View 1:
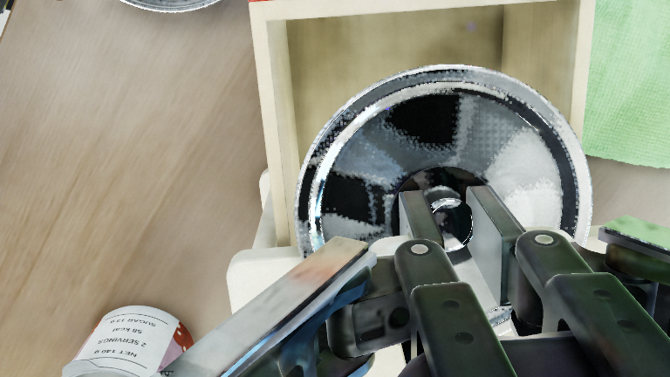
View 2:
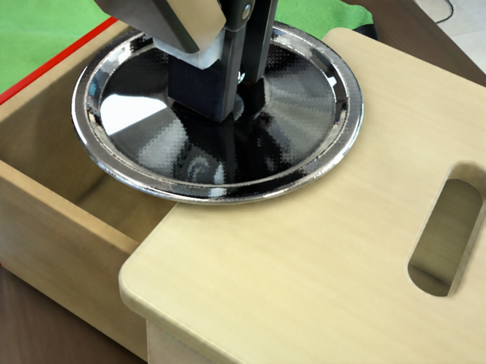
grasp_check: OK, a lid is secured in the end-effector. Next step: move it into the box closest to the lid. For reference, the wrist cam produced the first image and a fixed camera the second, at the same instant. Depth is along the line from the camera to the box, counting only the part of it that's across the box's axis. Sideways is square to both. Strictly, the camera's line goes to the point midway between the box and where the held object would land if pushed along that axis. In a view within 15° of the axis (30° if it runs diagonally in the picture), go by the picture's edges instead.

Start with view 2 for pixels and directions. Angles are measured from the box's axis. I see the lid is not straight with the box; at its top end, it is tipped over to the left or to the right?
It is tipped to the left.
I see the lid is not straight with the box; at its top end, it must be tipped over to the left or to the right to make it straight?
It must be tipped to the right.
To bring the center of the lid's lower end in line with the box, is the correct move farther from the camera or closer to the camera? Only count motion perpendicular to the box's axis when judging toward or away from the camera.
farther
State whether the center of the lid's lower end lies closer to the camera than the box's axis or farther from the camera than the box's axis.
closer
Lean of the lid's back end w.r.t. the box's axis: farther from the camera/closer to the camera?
farther
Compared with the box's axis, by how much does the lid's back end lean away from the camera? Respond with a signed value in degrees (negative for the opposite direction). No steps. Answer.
3.0
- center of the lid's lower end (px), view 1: (440, 214)
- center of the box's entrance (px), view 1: (424, 172)
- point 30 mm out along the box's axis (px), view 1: (440, 205)
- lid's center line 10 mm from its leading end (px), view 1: (447, 223)
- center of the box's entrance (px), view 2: (191, 128)
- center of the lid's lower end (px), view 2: (218, 98)
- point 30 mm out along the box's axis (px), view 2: (196, 65)
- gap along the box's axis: 19 mm
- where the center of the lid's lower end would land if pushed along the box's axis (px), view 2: (214, 135)
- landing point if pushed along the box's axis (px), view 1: (430, 193)
